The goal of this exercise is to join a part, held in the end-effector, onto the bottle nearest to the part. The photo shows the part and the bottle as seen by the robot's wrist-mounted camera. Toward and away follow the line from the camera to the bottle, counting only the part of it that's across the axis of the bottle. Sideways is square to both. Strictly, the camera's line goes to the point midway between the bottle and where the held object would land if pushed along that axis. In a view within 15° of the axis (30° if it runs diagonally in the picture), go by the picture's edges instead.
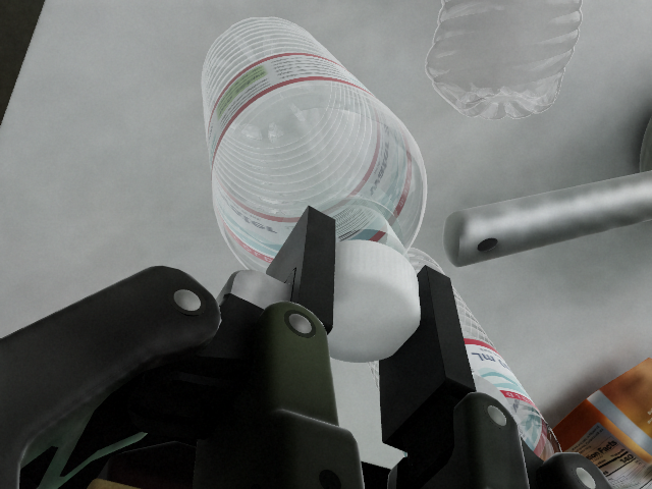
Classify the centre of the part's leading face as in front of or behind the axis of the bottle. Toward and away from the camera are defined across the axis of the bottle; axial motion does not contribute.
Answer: behind
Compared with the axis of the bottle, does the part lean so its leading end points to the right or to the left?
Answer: right
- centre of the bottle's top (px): [348, 252]
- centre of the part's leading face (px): [357, 288]
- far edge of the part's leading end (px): [377, 329]
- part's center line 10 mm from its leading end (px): [357, 318]
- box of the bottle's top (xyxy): [291, 199, 403, 300]
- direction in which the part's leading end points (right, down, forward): [0.05, -0.58, 0.81]
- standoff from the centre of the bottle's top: 11.3 mm
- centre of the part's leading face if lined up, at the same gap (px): [360, 276]
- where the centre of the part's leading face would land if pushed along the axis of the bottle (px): [347, 264]
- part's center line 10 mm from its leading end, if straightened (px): [368, 313]
